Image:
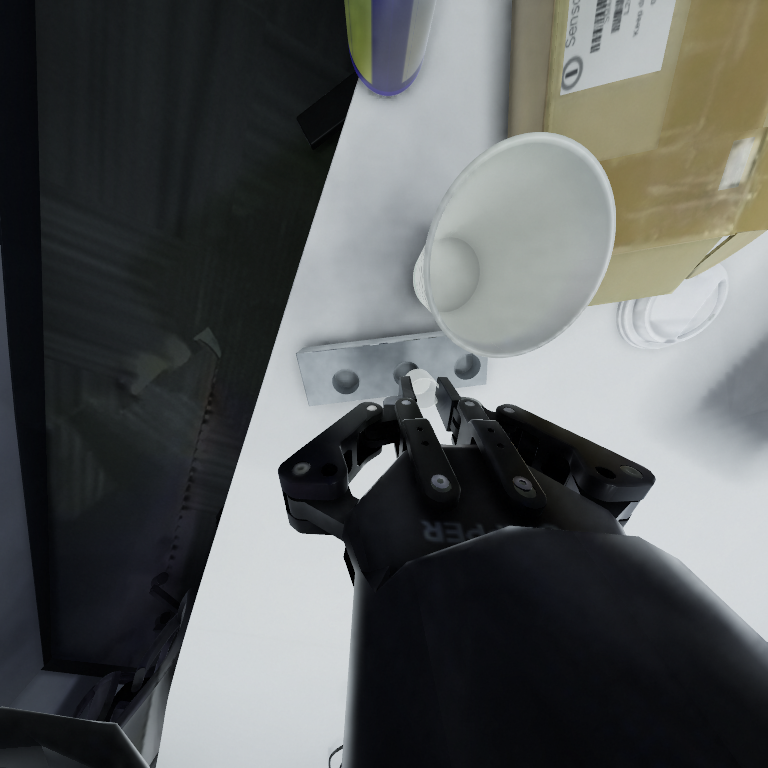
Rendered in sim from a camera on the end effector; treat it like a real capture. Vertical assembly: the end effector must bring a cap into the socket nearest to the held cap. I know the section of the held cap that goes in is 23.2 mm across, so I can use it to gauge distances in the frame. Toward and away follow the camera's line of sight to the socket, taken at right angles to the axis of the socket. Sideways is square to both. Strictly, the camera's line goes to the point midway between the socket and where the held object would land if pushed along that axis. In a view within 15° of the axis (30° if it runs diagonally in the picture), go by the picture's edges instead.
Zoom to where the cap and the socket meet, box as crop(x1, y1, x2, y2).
crop(360, 320, 460, 420)
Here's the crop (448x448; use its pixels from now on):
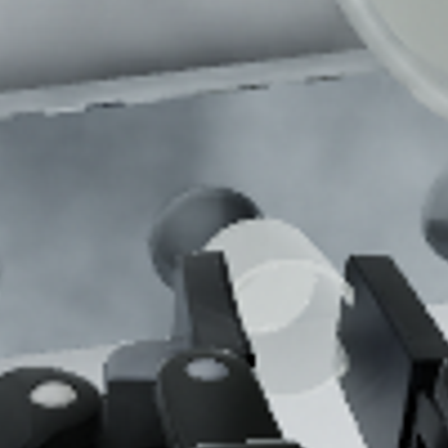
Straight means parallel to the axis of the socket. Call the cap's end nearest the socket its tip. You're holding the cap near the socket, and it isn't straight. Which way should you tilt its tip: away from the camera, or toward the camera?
toward
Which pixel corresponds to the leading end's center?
(257, 277)
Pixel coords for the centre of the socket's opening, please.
(209, 244)
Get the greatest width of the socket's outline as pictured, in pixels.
121
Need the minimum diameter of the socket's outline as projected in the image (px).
112
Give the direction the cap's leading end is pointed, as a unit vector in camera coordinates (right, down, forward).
[-0.02, -0.30, 0.95]
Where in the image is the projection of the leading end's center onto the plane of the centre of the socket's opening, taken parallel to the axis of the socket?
(233, 231)
